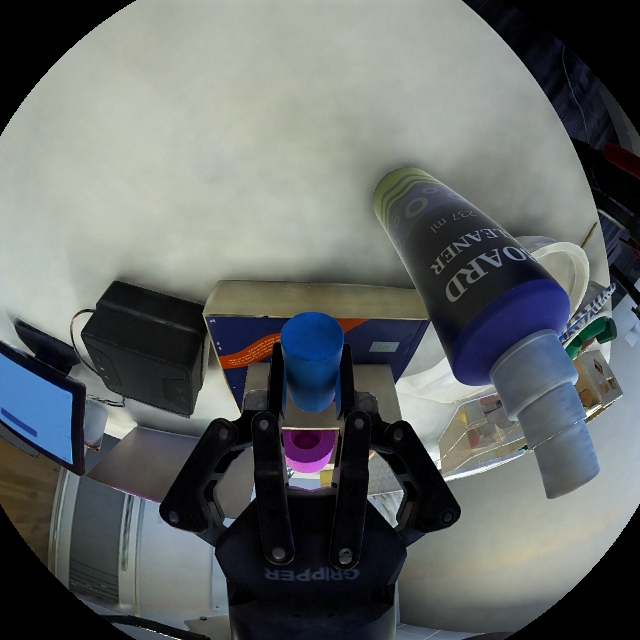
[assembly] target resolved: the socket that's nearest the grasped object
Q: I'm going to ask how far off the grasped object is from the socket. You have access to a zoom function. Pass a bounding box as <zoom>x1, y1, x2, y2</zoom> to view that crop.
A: <zoom>200, 280, 430, 510</zoom>
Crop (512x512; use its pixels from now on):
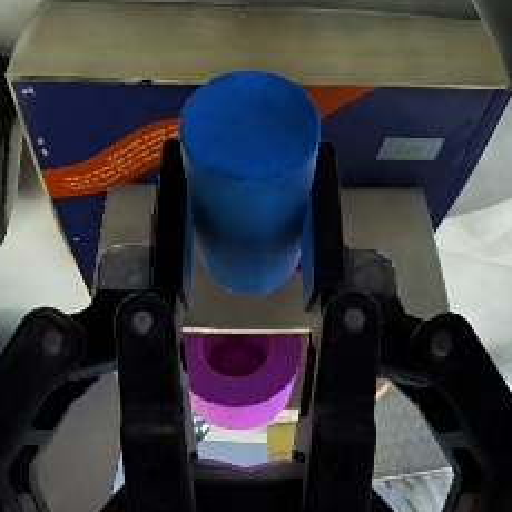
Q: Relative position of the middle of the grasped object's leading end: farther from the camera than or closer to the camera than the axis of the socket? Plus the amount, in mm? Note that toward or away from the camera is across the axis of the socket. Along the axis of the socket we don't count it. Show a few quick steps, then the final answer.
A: Leading end at x=250, y=248, socket at x=236, y=345
Gap along the axis ≈ 101.9 mm
Pushed straight in, it lands at x=248, y=354
Its miss has a component of 10.0 px closer to the camera
Scale that way ≈ 2.06 px/mm
Offset = 10.0 / 2.06 = 4.9 mm
So: 4.9 mm closer
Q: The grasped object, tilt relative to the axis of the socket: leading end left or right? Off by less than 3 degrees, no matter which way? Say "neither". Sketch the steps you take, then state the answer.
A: Leading end at x=250, y=248
50 mm back along its center line: x=248, y=148
If it were straight, that would be at x=251, y=139
The difference has a component of 3.2 px left
At about 4.59 px/mm, that's 3.2 / 4.59 = 0.7 mm
Its rear end leans asin(0.7 / 50) = 1° that way, so its leading end points right
So: neither
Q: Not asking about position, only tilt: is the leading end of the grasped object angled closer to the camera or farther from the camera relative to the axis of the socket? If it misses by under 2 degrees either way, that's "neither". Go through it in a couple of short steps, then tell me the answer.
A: If it were straight, the grasped object would be seen about 29° from end-on
It's seen about 26° from end-on
Its rear end leans 29 - 26 = 3° closer to the camera, so its leading end points farther from the camera
So: farther
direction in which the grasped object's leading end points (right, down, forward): [-0.02, 0.66, 0.75]
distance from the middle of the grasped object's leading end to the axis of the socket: 7.5 mm
